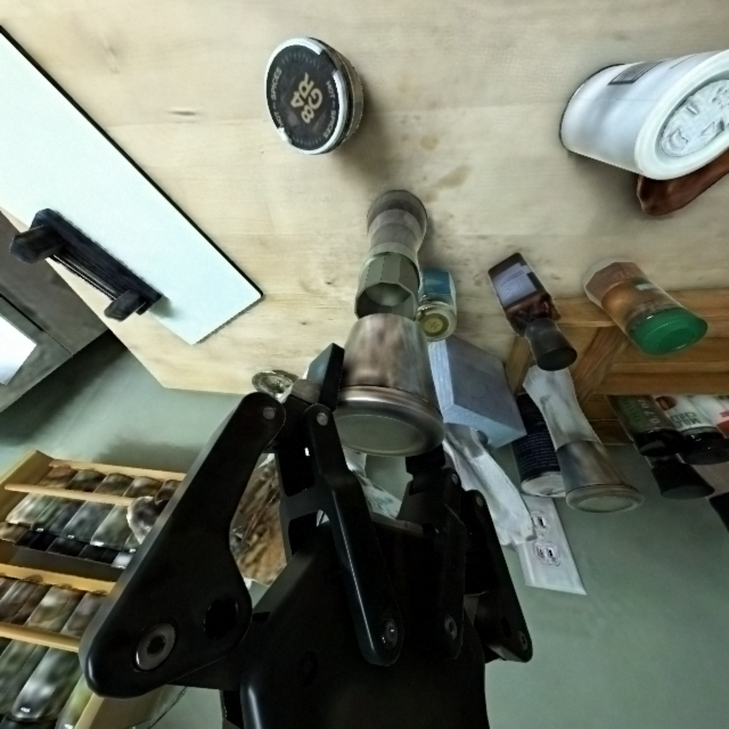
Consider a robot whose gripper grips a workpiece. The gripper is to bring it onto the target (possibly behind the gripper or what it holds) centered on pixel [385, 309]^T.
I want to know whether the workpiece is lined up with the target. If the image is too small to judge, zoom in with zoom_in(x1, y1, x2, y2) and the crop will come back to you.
zoom_in(270, 220, 510, 460)
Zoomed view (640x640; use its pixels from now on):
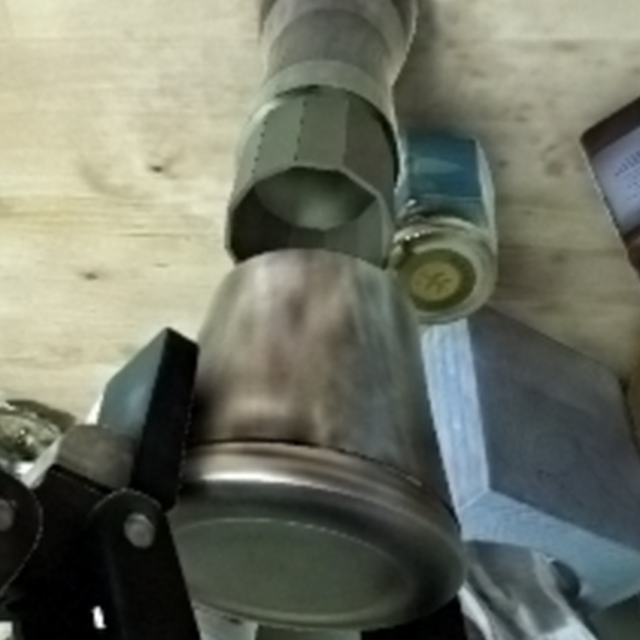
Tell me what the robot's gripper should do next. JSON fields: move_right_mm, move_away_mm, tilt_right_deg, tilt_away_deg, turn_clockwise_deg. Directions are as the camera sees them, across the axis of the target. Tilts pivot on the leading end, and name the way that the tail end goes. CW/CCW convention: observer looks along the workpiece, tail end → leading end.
{"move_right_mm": -3.1, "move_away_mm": -7.0, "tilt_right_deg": 1, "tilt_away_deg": -7, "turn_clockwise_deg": 0}
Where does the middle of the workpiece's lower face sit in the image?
(312, 325)
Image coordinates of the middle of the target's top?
(308, 239)
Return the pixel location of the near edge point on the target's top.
(316, 160)
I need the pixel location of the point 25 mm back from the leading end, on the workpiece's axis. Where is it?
(301, 413)
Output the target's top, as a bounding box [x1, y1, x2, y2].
[224, 161, 394, 305]
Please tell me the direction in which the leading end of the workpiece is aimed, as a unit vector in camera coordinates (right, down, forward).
[0.14, -0.79, 0.59]
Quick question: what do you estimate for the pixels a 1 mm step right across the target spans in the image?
4.0
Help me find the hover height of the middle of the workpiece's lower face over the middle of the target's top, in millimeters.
24
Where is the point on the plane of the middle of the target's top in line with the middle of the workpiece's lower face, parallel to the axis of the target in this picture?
(318, 263)
